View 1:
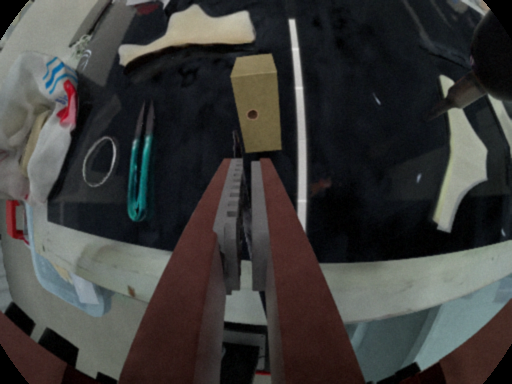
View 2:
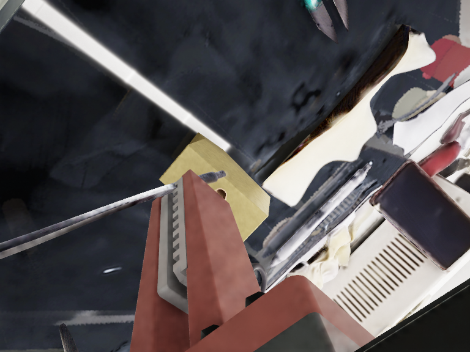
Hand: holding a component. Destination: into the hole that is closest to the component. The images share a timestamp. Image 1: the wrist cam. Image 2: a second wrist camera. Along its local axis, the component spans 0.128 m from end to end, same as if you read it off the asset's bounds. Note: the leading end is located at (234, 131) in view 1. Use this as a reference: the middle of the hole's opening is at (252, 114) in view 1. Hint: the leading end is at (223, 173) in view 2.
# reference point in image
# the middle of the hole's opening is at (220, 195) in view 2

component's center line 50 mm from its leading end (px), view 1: (252, 230)
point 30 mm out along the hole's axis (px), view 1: (251, 154)
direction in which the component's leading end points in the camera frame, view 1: [-0.18, -0.87, 0.46]
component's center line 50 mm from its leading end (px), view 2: (153, 197)
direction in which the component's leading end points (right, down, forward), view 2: [0.37, -0.14, 0.92]
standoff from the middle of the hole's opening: 5 mm
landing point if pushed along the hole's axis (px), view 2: (225, 171)
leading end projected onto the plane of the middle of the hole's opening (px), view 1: (235, 125)

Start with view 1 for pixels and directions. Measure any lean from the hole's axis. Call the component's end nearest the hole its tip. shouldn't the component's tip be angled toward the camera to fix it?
no

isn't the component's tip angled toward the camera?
yes

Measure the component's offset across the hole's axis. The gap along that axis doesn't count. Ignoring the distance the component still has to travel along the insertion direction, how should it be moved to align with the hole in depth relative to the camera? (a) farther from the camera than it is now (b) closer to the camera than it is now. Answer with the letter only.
b

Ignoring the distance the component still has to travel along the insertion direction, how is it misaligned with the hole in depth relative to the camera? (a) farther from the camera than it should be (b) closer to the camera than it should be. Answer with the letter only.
a

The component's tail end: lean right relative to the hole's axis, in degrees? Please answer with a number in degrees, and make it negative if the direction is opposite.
+11

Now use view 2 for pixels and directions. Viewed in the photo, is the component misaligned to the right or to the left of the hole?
Right

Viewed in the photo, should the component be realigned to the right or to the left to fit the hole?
Left
